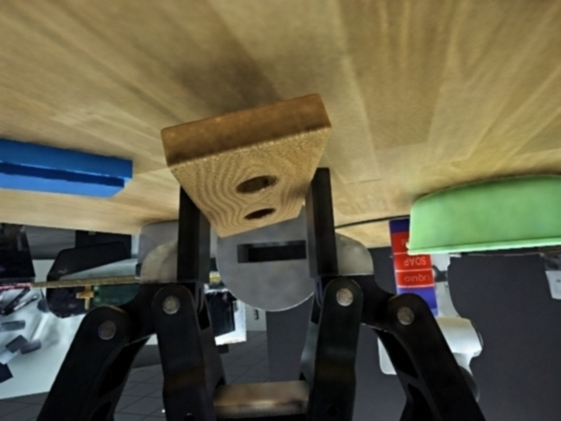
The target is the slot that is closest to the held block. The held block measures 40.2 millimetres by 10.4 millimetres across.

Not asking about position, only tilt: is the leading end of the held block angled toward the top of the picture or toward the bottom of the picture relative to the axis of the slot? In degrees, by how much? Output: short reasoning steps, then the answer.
Leading end at (257, 218)
50 mm back along its center line: (253, 184)
If it were straight, that would be at (237, 197)
The difference has a component of 13.2 px toward the top of the picture
At about 2.79 px/mm, that's 13.2 / 2.79 = 4.7 mm
Its back end leans asin(4.7 / 50) = 5° that way, so its leading end points toward the bottom of the picture
Final answer: down, 5 degrees
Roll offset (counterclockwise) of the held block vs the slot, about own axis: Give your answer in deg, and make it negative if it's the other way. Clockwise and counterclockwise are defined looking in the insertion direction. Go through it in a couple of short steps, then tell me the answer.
Across its leading end, its midline runs from (217, 228) to (295, 207)
Matched to the slot, that would run from (216, 220) to (297, 216)
So it's rolled about 13° counterclockwise
Final answer: 13
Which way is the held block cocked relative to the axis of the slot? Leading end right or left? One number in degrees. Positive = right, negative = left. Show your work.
Leading end at (257, 218)
50 mm back along its center line: (253, 184)
If it were straight, that would be at (237, 197)
The difference has a component of 15.3 px right
At about 2.83 px/mm, that's 15.3 / 2.83 = 5.4 mm
Its back end leans asin(5.4 / 50) = 6° that way, so its leading end points left
Final answer: -6
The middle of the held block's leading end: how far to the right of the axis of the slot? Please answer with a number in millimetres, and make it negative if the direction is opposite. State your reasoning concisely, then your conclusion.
Leading end at (257, 218), slot at (271, 251)
Gap along the axis ≈ 30.2 mm
Pushed straight in, it lands at (264, 225)
Its miss has a component of 7.8 px left
Scale that way ≈ 1.69 px/mm
Offset = 7.8 / 1.69 = 4.6 mm
Final answer: -4.6
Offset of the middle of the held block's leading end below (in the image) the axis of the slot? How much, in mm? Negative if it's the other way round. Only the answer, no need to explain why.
-15.4
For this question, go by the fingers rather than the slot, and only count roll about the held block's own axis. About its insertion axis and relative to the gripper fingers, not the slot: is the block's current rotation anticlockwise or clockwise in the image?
anticlockwise
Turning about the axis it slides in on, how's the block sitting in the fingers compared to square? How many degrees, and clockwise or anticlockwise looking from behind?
14 degrees anticlockwise
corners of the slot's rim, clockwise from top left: (236, 244), (306, 239), (307, 258), (237, 263)
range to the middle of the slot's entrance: 19.0 cm
